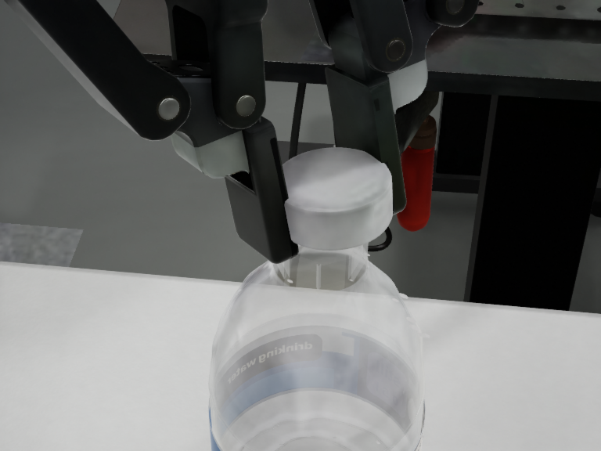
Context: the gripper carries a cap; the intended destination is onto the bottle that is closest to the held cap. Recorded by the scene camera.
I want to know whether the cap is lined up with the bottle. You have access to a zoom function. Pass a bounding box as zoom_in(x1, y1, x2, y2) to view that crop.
zoom_in(230, 90, 450, 310)
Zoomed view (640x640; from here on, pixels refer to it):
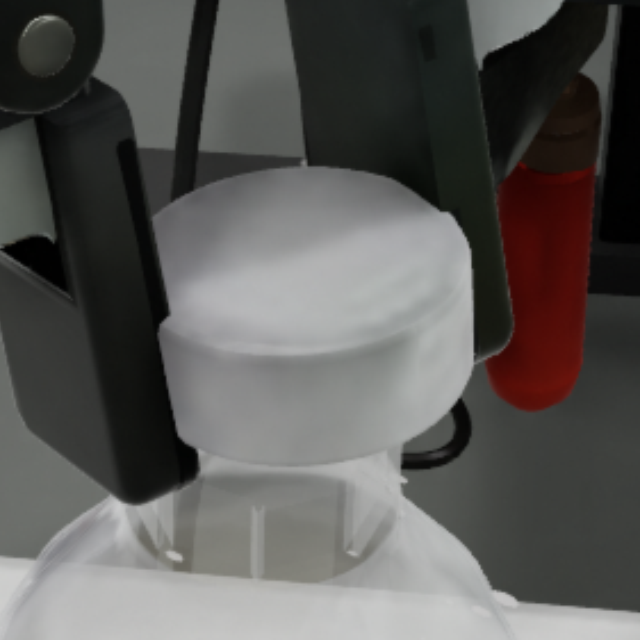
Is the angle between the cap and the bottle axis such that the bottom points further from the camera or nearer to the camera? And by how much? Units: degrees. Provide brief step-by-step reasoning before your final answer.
Bottom at (302, 369)
10 mm back along its center line: (296, 273)
If it were straight, that would be at (305, 280)
The difference has a component of 7.1 px further from the camera
At about 7.48 px/mm, that's 7.1 / 7.48 = 0.9 mm
Its upper end leans asin(0.9 / 10) = 5° that way, so its bottom points nearer to the camera
Final answer: Nearer, 5 deg
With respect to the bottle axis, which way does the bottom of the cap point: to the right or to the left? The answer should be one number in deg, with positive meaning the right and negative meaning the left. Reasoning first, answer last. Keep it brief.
Bottom at (302, 369)
10 mm back along its center line: (296, 273)
If it were straight, that would be at (305, 280)
The difference has a component of 8.8 px to the left
At about 11.8 px/mm, that's 8.8 / 11.8 = 0.7 mm
Its upper end leans asin(0.7 / 10) = 4° that way, so its bottom points to the right
Final answer: 4
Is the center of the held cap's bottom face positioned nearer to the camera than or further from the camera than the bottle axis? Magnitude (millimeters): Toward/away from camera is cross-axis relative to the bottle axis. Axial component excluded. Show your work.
Bottom at (302, 369), bottle at (260, 417)
Gap along the axis ≈ 3.4 mm
Pushed straight on, it lands at (302, 398)
Its miss has a component of 19.6 px further from the camera
Scale that way ≈ 7.62 px/mm
Offset = 19.6 / 7.62 = 2.6 mm
Final answer: Further, 2.6 mm
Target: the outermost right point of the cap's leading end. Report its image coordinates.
(474, 363)
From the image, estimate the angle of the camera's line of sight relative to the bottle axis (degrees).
48 deg
